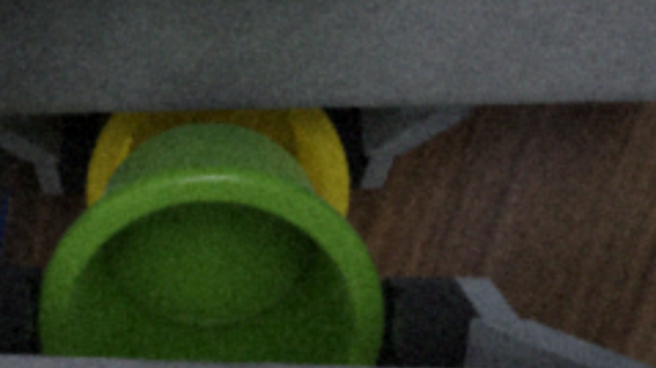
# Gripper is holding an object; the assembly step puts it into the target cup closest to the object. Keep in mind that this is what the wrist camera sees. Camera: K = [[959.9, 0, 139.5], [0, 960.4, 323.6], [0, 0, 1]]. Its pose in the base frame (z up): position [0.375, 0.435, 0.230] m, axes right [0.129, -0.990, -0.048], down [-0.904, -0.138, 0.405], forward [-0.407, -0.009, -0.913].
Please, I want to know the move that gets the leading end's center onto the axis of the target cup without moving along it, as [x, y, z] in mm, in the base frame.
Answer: [-2.9, -2.9, 0.0]
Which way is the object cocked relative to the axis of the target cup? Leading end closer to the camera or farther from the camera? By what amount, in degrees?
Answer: closer, 6°
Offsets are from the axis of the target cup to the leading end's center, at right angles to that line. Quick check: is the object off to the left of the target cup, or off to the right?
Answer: It's off to the left.
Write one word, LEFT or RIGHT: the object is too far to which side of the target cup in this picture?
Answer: LEFT
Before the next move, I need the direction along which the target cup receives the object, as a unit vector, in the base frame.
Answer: [0.00, 0.00, -1.00]
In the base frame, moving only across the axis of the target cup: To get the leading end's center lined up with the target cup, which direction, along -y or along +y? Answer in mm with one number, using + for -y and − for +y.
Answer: 2.9
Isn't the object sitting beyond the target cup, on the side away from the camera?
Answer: No
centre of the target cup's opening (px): x=217, y=199
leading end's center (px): x=208, y=228
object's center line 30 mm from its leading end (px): x=208, y=310
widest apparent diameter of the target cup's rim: 215 px
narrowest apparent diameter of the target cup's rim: 204 px
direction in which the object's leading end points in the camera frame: [0.06, -0.50, 0.86]
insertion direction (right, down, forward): [0.05, -0.40, 0.91]
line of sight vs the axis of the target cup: 17°
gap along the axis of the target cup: 29.4 mm
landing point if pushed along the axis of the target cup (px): x=205, y=184
